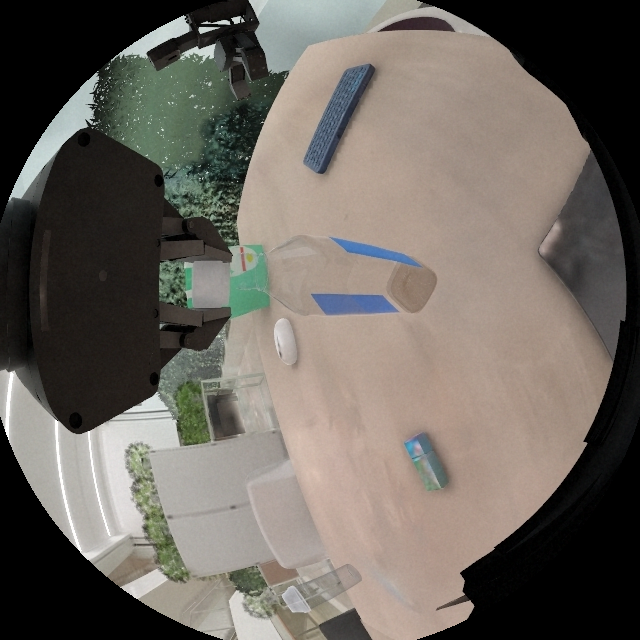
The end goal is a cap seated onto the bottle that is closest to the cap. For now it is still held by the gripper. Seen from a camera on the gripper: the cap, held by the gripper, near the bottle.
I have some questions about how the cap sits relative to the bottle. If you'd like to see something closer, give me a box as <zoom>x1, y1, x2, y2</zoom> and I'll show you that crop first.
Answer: <zoom>190, 220, 300, 330</zoom>
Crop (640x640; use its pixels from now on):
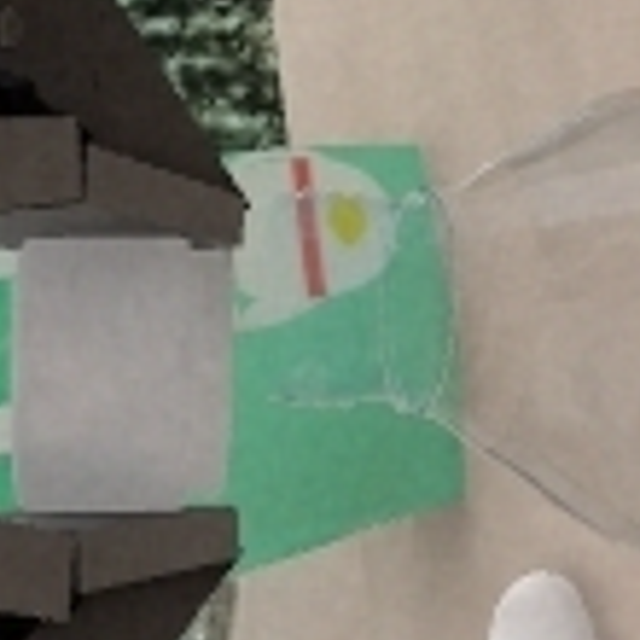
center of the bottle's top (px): x=290, y=298
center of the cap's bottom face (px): x=220, y=373
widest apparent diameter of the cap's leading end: 246 px
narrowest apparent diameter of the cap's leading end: 24 px
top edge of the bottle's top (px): x=296, y=188
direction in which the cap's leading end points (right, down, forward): [0.88, -0.03, 0.48]
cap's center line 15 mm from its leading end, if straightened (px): x=96, y=373
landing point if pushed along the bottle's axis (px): x=292, y=373
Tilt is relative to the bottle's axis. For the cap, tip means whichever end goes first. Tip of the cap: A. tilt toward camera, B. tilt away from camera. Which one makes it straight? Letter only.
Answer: B
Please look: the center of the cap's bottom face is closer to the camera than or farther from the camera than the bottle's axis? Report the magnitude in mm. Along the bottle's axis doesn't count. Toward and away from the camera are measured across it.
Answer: Hard to tell from this view: somewhere between 8 mm closer and 7 mm farther. I'd look again from closer, or from another side.
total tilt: 4°
